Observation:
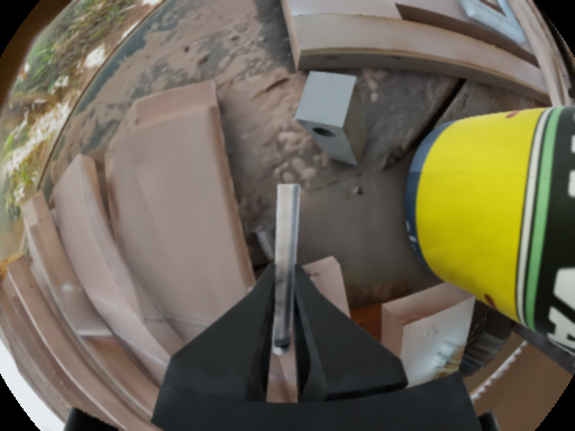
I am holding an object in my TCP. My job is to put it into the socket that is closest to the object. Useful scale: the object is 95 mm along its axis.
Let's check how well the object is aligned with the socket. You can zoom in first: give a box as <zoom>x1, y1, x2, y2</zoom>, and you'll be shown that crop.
<zoom>170, 50, 380, 260</zoom>
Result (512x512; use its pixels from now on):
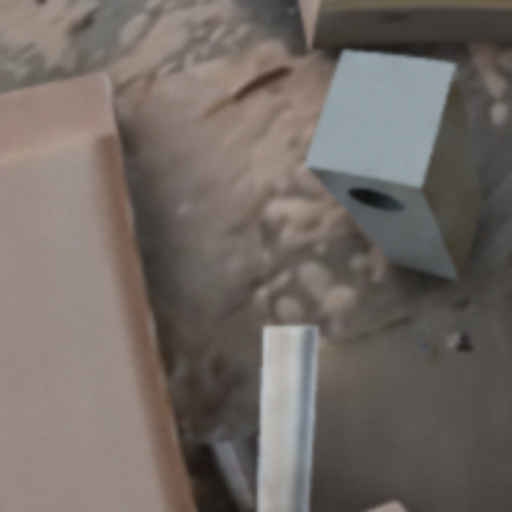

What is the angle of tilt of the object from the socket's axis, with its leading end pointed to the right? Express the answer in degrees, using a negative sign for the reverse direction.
-15

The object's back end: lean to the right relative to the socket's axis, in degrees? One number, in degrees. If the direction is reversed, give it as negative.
+15

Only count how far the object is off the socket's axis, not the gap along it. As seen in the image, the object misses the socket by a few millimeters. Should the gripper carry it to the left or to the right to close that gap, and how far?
To the right, 8.8 mm

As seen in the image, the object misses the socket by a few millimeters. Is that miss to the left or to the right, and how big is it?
To the left, 8.8 mm
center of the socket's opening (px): [376, 200]
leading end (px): [291, 324]
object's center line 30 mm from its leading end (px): [285, 475]
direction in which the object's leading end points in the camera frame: [0.04, -0.99, -0.11]
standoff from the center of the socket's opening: 28.7 mm
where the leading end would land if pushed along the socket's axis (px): [334, 186]
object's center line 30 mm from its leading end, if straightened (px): [247, 469]
